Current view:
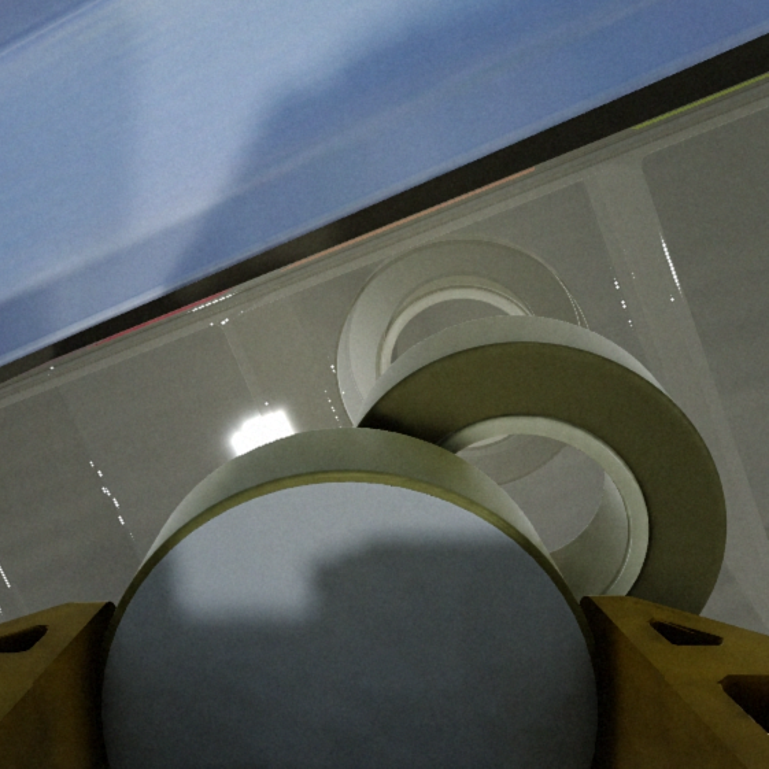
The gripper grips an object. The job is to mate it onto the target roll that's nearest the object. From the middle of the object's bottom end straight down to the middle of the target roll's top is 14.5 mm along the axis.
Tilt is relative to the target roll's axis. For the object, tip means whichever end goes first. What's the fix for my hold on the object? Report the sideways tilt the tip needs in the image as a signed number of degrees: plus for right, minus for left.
7.8°
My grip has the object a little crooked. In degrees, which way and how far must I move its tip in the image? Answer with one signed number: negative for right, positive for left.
-7.8°
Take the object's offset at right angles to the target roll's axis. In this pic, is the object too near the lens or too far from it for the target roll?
Too far
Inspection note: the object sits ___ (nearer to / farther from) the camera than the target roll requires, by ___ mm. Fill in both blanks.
Farther from, 8.7 mm
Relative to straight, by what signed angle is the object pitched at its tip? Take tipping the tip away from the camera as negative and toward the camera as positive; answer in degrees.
-5.0°
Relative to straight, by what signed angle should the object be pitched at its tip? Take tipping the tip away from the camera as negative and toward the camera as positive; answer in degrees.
+5.0°
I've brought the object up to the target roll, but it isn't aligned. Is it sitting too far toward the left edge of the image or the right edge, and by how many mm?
The left edge, 22.3 mm
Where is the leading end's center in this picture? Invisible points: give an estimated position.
(347, 630)
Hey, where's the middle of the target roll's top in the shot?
(520, 532)
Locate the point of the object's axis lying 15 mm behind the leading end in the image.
(347, 701)
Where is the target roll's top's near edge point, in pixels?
(535, 342)
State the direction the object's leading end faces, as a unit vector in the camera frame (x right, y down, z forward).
[0.02, -0.14, 0.99]
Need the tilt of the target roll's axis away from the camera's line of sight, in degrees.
27.3°
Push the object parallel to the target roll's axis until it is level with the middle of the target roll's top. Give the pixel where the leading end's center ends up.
(361, 572)
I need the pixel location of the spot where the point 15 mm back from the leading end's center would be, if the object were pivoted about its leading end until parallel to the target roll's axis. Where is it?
(329, 710)
